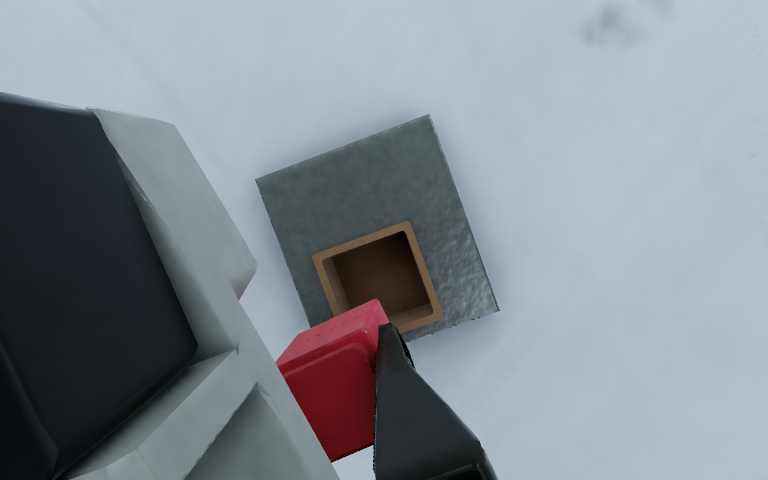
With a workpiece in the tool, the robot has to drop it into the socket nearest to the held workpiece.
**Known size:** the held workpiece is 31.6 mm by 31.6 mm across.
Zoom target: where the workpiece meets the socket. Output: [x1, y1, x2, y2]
[220, 100, 600, 480]
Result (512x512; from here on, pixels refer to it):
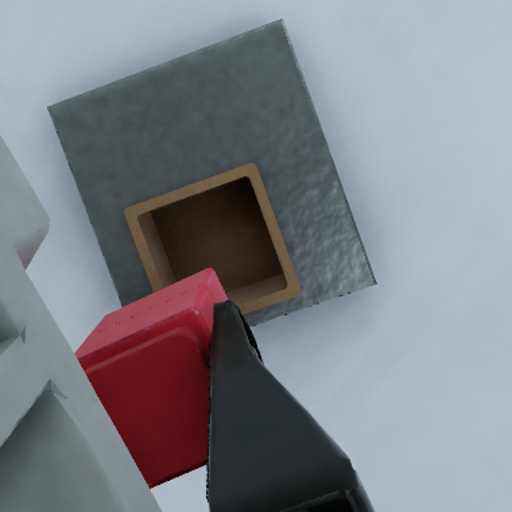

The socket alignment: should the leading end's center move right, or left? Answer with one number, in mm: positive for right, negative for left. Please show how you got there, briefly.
Leading end at [183, 346], socket at [212, 251]
Gap along the axis ≈ 30.5 mm
Pushed straight in, it lands at [194, 317]
Its miss has a component of 18.3 px left
Scale that way ≈ 3.38 px/mm
Offset = 18.3 / 3.38 = 5.4 mm
So: 5.4

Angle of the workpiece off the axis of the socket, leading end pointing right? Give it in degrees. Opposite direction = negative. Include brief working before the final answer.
Leading end at [183, 346]
30 mm back along its center line: [165, 392]
If it were straight, that would be at [169, 387]
The difference has a component of 3.3 px left
At about 4.64 px/mm, that's 3.3 / 4.64 = 0.7 mm
Its rear end leans asin(0.7 / 30) = 1° that way, so its leading end points right
So: 1

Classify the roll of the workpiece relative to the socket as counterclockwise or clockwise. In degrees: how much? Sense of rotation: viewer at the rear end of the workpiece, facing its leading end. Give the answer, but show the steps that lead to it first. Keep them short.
Across its leading end, its midline runs from [156, 291] to [210, 401]
Matched to the socket, that would run from [161, 289] to [205, 403]
So it's rolled about 6° counterclockwise
So: counterclockwise, 6 degrees

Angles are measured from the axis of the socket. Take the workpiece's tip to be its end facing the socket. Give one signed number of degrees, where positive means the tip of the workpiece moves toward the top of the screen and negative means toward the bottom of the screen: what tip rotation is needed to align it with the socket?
-2

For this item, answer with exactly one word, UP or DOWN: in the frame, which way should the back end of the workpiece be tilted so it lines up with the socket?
UP

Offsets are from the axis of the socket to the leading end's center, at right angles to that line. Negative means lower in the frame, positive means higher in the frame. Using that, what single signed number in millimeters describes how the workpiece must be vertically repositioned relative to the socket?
+19.6 mm

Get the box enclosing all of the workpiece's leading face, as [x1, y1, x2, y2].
[101, 265, 266, 424]

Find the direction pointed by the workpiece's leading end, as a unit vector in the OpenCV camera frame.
[0.08, -0.11, 0.99]
